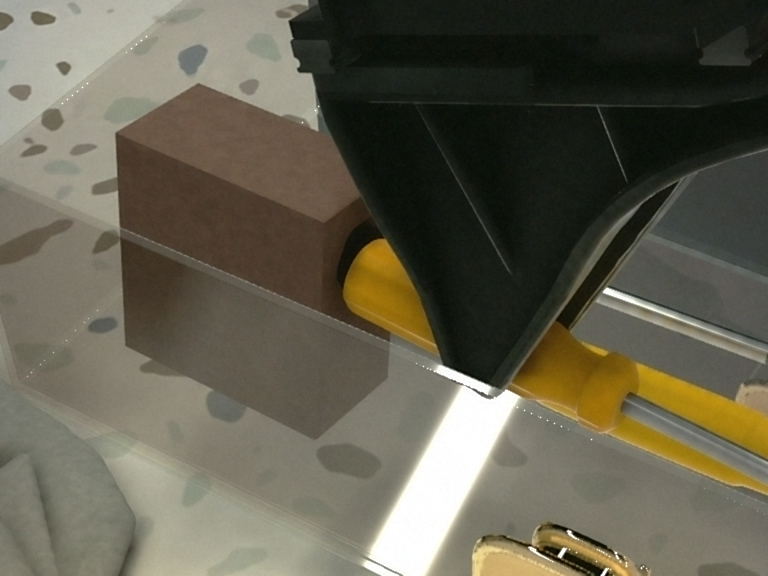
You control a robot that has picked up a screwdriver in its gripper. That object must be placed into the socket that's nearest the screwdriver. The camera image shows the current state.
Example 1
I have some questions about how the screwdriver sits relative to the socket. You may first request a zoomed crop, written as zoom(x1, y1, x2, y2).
zoom(250, 50, 600, 400)
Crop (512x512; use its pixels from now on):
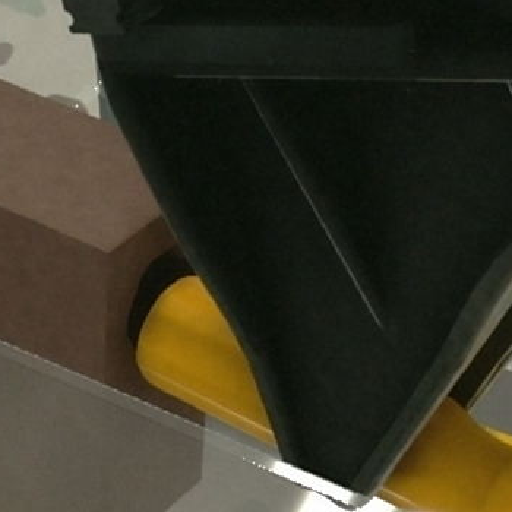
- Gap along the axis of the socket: 2.1 mm
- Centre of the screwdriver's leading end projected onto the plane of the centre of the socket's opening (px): [152, 320]
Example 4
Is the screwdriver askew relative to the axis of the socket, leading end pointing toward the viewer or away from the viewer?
Toward
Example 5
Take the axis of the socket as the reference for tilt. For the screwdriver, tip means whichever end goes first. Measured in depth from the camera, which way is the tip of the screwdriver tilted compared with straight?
Toward the camera
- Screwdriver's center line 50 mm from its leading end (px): [441, 462]
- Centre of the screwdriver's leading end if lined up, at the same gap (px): [173, 304]
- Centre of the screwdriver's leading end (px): [163, 324]
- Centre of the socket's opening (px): [162, 299]
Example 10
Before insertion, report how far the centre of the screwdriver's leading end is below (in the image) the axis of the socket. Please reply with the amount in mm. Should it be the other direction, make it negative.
3.5
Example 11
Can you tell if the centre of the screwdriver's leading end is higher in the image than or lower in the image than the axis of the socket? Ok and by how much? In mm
Lower, 3.5 mm
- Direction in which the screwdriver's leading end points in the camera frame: [-0.82, -0.40, 0.41]
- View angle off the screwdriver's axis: 65 degrees
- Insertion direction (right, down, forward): [-0.82, -0.36, 0.44]
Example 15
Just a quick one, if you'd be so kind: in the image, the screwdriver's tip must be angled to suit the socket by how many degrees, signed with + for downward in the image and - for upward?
+2°
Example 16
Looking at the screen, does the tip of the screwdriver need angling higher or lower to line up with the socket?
Lower
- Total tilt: 3 degrees
